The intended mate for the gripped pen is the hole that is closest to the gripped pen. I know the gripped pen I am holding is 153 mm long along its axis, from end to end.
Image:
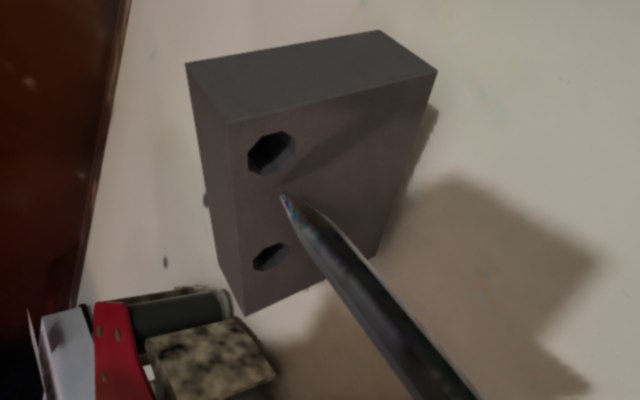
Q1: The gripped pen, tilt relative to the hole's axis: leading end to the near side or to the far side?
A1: far side
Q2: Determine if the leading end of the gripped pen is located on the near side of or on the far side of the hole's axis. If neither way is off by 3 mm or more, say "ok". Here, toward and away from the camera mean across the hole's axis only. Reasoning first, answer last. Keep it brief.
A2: Leading end at (282,192), hole at (272,154)
Gap along the axis ≈ 2.9 mm
Pushed straight in, it lands at (276,184)
Its miss has a component of 26.9 px to the far side
Scale that way ≈ 3.03 px/mm
Offset = 26.9 / 3.03 = 8.9 mm
Answer: far side
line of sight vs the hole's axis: 47 deg
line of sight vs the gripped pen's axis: 45 deg
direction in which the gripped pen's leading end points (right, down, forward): [-0.53, -0.55, 0.65]
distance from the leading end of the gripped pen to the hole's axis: 9.4 mm
